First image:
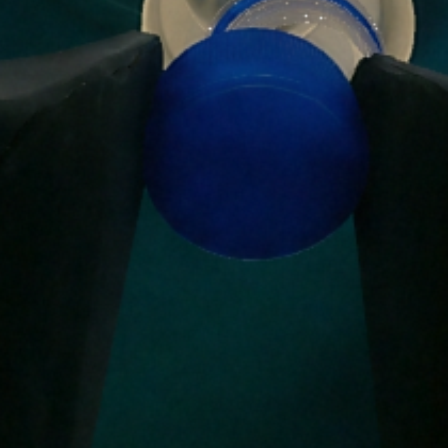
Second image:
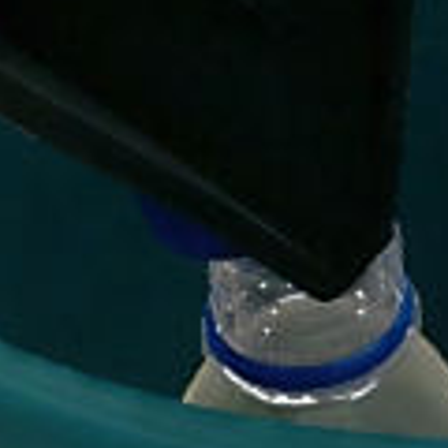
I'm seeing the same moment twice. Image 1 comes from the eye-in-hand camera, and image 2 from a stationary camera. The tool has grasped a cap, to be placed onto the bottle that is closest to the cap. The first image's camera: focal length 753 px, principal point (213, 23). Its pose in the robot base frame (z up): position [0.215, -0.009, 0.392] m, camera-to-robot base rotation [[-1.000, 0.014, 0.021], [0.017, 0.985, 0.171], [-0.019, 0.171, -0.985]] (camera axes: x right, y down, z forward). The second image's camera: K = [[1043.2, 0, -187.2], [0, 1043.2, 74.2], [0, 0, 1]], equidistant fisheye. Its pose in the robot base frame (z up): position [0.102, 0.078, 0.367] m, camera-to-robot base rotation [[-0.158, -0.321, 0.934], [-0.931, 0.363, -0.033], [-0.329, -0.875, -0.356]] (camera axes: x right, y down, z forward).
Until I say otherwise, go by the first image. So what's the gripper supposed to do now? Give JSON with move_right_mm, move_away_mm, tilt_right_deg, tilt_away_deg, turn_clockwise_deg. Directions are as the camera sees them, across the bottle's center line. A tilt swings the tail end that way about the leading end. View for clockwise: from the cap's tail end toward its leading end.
{"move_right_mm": 8.1, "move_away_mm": -1.3, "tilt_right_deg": 2, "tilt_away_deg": -11, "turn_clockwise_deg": 0}
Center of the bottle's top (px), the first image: (301, 93)
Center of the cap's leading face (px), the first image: (252, 124)
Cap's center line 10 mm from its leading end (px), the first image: (255, 161)
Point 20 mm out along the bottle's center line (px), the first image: (317, 135)
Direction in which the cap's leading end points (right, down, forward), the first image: [0.01, -0.36, 0.93]
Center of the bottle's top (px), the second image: (301, 230)
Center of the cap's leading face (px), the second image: (249, 180)
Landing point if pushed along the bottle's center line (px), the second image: (255, 215)
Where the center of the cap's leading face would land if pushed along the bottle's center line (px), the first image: (250, 113)
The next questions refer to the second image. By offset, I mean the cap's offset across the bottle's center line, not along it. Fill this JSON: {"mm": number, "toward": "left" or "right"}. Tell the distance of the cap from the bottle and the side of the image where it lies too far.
{"mm": 6, "toward": "left"}
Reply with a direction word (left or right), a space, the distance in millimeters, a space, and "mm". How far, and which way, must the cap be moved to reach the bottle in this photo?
right 6 mm
